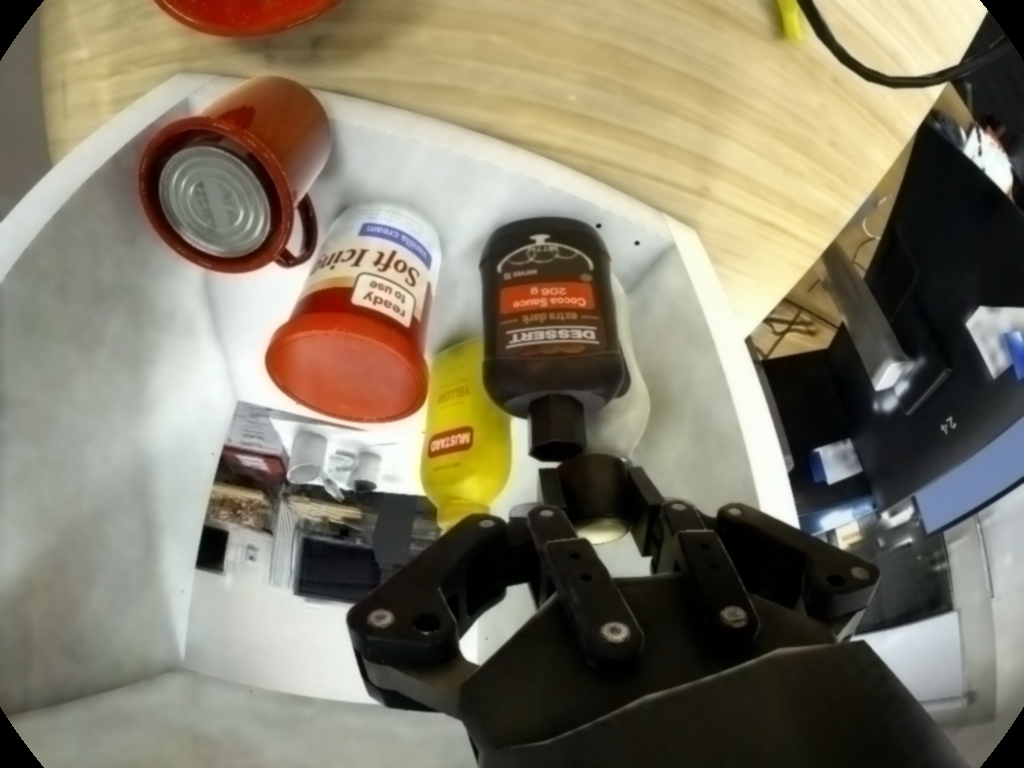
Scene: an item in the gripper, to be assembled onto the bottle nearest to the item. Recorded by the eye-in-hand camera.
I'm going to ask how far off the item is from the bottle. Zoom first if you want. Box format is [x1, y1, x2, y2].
[540, 360, 730, 550]
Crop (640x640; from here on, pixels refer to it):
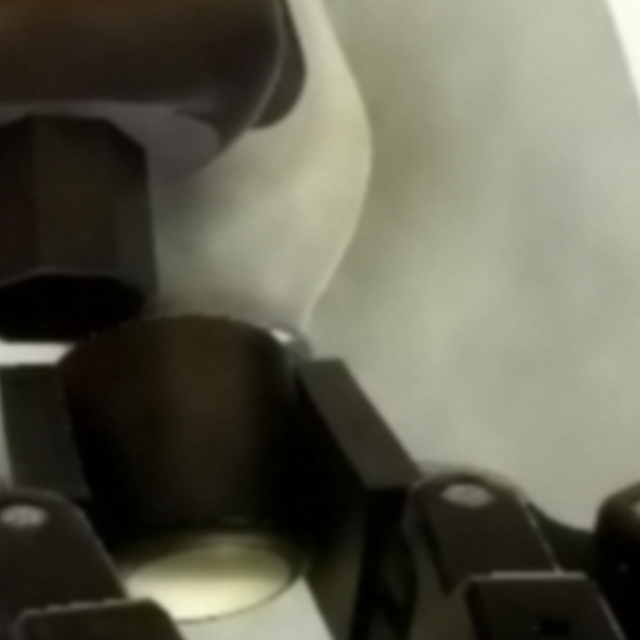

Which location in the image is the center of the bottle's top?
[58, 309]

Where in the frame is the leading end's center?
[167, 388]

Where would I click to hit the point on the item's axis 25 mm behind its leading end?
[189, 569]

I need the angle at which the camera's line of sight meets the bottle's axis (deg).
67°

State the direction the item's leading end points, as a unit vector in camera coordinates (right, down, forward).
[0.00, -0.70, 0.72]

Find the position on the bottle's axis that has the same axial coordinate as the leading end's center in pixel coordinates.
[63, 408]

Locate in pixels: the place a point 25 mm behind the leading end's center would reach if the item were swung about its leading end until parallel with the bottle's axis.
[181, 585]

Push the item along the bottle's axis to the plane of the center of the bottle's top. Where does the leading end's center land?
[159, 286]

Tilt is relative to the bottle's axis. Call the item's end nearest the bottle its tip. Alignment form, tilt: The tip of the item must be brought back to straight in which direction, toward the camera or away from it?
The tip must be brought back 13° toward the camera.

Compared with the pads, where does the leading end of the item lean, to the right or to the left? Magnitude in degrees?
0°

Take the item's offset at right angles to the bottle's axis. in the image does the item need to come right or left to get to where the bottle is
left

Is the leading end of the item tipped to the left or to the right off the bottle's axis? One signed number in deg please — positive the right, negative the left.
-2

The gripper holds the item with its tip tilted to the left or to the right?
The tip is tilted to the left.

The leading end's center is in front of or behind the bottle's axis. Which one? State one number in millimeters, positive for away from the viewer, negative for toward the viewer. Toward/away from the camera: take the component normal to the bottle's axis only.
-4.8

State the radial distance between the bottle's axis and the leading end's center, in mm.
14.0 mm
